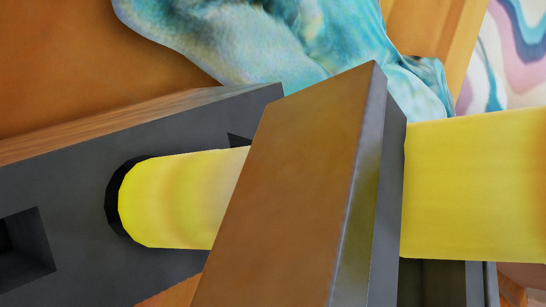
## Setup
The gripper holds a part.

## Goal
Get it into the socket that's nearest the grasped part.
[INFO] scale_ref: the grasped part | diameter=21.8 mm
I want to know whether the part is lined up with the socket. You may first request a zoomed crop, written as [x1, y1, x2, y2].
[70, 117, 260, 307]
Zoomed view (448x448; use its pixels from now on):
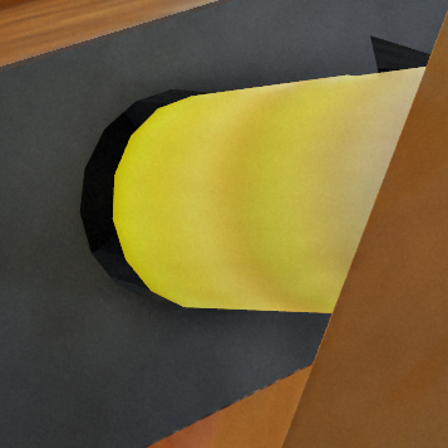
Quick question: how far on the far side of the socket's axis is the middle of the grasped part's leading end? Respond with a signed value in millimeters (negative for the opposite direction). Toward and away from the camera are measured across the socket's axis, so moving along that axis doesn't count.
0
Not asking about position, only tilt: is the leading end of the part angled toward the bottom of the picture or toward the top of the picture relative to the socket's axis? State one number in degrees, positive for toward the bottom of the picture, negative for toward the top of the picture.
8
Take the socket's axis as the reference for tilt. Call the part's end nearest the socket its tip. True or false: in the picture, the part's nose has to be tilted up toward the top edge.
True
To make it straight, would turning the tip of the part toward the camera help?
No
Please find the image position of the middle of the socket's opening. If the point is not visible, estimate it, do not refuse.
(180, 195)
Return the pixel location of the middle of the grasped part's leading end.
(203, 201)
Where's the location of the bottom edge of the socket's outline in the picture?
(157, 302)
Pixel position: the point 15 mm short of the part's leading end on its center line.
(290, 197)
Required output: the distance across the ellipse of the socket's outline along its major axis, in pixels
217
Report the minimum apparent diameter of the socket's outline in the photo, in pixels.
189
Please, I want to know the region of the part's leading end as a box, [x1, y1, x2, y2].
[110, 96, 286, 306]
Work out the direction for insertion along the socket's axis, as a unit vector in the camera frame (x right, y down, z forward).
[-0.64, -0.04, 0.77]
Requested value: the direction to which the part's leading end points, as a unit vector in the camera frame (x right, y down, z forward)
[-0.71, 0.08, 0.70]
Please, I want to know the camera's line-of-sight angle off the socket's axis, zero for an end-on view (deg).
29
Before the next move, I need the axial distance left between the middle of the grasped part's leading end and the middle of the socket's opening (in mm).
4
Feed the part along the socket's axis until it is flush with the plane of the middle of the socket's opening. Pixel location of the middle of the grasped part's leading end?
(182, 197)
